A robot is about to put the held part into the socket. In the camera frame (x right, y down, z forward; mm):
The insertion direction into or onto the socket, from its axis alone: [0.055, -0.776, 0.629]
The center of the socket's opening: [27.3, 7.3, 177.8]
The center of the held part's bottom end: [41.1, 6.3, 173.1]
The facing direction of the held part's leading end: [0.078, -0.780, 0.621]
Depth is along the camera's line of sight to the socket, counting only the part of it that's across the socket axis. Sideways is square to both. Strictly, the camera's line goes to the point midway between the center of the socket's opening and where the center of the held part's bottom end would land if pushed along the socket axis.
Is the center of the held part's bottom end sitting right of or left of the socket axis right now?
Right

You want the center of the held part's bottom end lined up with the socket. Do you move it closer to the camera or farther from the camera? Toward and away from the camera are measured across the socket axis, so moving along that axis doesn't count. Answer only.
Farther

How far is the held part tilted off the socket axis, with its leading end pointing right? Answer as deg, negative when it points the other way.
1.4
